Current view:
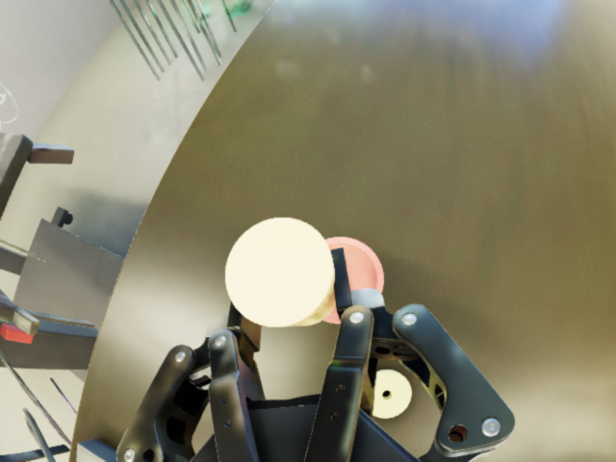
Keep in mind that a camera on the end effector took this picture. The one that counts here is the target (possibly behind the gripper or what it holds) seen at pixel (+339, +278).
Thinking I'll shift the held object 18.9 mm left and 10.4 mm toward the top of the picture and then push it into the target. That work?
No. That move goes the wrong way. Swing the held object's rear end 5° right, pivoting on its leading end. Shift the held object 18.9 mm right and 10.4 mm toward the top of the picture. Then push it straight in.
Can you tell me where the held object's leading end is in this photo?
(304, 292)
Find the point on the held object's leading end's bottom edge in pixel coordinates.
(304, 326)
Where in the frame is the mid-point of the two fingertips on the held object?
(294, 270)
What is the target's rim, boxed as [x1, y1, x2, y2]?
[302, 242, 377, 316]
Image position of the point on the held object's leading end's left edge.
(272, 293)
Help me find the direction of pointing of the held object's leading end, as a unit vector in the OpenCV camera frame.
[0.21, 0.35, 0.91]
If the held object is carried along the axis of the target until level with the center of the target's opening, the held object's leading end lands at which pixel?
(308, 296)
